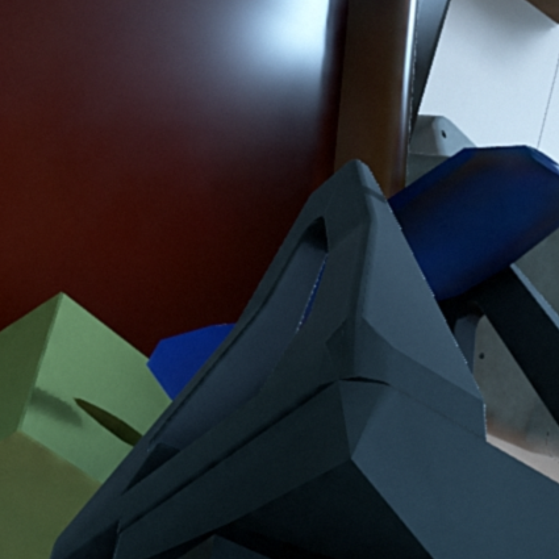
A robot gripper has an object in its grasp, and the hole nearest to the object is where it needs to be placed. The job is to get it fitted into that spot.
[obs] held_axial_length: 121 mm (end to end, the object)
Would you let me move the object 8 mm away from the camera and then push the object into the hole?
No. Swing the object's tail end 21° away from the camera, pivoting on its leading end. Then make that move, and guide it straight in.
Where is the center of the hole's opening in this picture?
(122, 430)
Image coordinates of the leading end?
(179, 397)
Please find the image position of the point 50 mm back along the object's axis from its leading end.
(299, 324)
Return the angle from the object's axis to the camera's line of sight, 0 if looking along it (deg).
35°
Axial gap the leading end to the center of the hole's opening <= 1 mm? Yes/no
No
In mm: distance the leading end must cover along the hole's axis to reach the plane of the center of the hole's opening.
25 mm
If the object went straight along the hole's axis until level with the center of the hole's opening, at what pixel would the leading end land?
(104, 442)
